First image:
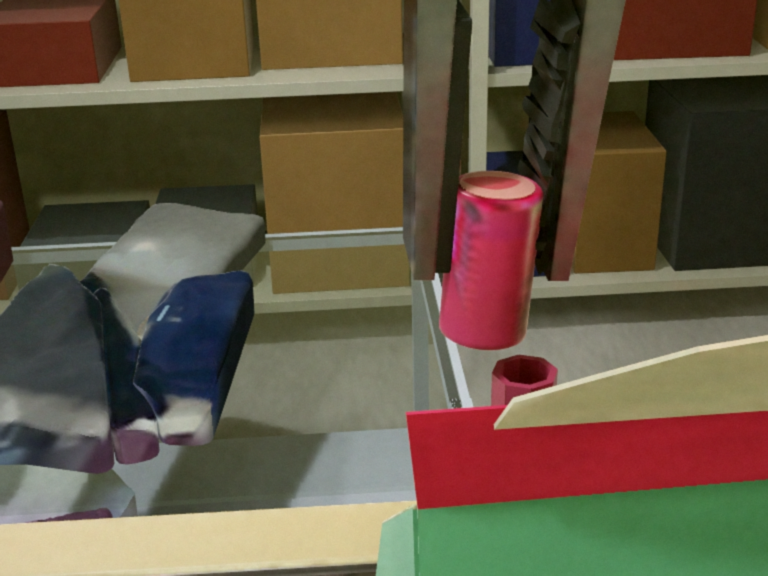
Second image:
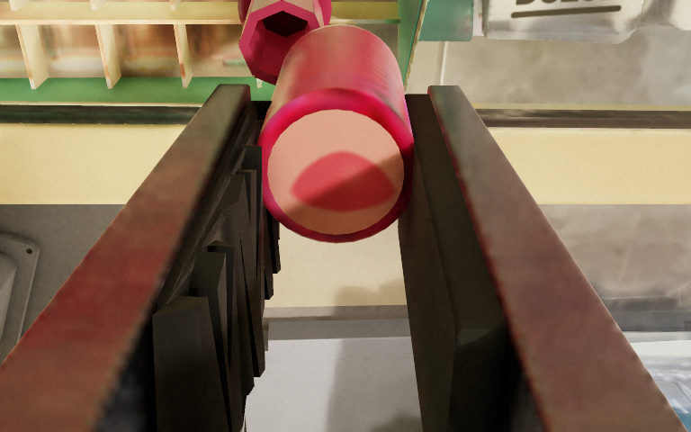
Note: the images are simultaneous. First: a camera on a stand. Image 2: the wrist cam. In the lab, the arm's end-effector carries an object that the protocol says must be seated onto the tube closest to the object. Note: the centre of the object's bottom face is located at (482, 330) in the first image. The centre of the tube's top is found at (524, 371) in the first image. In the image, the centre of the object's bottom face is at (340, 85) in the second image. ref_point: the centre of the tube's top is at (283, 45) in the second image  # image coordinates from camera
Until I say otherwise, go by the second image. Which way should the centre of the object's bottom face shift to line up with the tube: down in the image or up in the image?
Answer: up
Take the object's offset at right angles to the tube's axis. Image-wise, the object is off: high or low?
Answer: Low
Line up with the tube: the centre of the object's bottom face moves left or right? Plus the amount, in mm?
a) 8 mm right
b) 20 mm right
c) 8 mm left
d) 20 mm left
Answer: c
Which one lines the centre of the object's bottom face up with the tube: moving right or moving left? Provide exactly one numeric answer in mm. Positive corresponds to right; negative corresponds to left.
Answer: -8
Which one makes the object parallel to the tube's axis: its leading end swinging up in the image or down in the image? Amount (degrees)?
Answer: down, 0.2°
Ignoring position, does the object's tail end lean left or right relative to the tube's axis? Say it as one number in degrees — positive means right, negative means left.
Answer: -4.4
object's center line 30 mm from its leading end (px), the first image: (497, 185)
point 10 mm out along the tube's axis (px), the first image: (526, 326)
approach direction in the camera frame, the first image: [0.03, 0.89, 0.45]
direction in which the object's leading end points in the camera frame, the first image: [-0.05, 0.89, 0.44]
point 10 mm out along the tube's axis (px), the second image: (282, 64)
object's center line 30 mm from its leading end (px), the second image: (335, 174)
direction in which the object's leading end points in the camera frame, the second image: [0.01, -0.47, 0.88]
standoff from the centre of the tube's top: 8 mm
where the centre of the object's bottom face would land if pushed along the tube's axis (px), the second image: (337, 69)
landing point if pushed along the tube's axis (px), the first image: (481, 364)
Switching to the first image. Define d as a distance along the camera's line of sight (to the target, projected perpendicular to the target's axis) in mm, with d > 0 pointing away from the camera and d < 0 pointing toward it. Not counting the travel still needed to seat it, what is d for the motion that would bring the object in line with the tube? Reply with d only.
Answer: -2
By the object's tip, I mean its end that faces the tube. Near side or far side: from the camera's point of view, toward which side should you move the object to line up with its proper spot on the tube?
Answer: Near side
